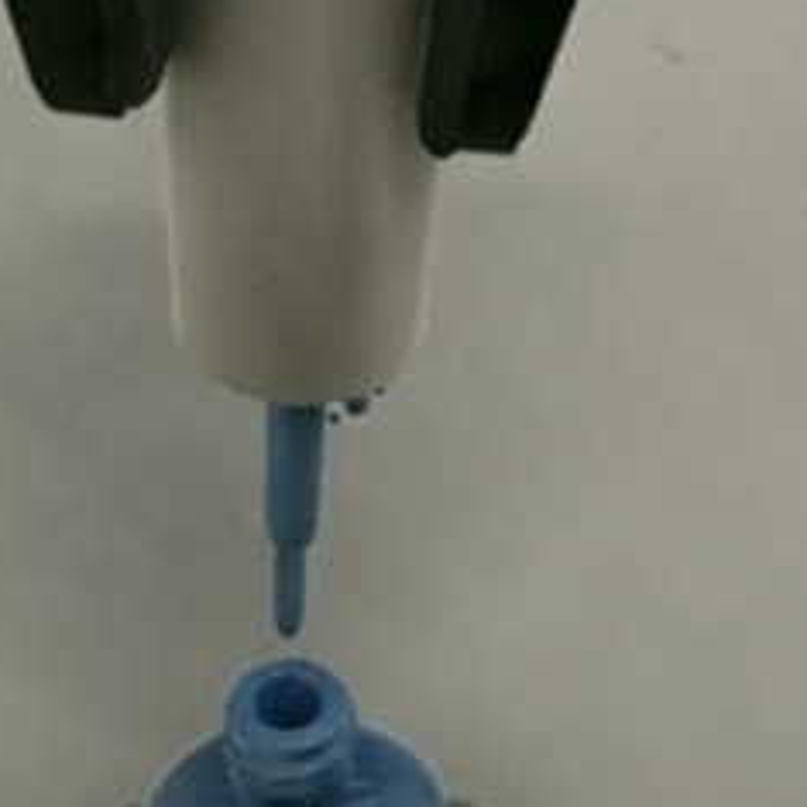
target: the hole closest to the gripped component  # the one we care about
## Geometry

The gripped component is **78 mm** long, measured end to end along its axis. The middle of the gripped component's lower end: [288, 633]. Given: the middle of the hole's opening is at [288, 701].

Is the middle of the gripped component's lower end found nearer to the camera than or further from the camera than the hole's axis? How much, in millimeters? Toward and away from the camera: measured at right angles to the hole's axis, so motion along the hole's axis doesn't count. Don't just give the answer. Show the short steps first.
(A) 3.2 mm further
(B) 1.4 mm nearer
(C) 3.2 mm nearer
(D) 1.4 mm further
Lower end at [288, 633], hole at [288, 701]
Gap along the axis ≈ 5.9 mm
Pushed straight in, it lands at [289, 674]
Its miss has a component of 27.2 px further from the camera
Scale that way ≈ 8.55 px/mm
Offset = 27.2 / 8.55 = 3.2 mm
Answer: A
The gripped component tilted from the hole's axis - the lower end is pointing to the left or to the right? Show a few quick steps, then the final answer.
Lower end at [288, 633]
50 mm back along its center line: [305, 90]
If it were straight, that would be at [266, 67]
The difference has a component of 37.6 px to the right
At about 17.69 px/mm, that's 37.6 / 17.69 = 2.1 mm
Its tail end leans asin(2.1 / 50) = 2° that way, so its lower end points to the left
Answer: left
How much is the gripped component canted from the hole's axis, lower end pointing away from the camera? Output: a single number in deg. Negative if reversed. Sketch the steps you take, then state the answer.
If it were straight, the gripped component would be seen about 40° from end-on
It's seen about 37° from end-on
Its tail end leans 40 - 37 = 3° nearer to the camera, so its lower end points further from the camera
Answer: 3
